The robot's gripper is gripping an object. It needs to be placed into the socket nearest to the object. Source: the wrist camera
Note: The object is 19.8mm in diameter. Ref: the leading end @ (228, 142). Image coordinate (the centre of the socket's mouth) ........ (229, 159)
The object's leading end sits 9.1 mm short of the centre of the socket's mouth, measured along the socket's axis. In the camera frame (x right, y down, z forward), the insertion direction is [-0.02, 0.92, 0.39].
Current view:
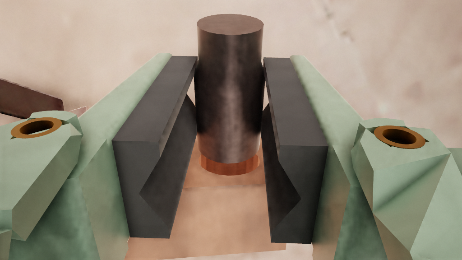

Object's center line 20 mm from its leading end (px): (229, 87)
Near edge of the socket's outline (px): (229, 175)
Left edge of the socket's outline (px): (198, 158)
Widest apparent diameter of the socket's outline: 62 px
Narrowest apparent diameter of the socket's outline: 29 px
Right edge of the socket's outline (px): (260, 160)
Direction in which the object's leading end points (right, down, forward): [-0.02, 0.82, 0.58]
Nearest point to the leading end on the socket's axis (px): (229, 135)
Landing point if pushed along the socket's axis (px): (228, 167)
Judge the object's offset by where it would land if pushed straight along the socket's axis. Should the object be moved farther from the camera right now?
Yes
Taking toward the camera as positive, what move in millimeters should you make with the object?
-5.7 mm
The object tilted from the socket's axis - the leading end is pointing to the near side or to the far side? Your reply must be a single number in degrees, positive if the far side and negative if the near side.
12
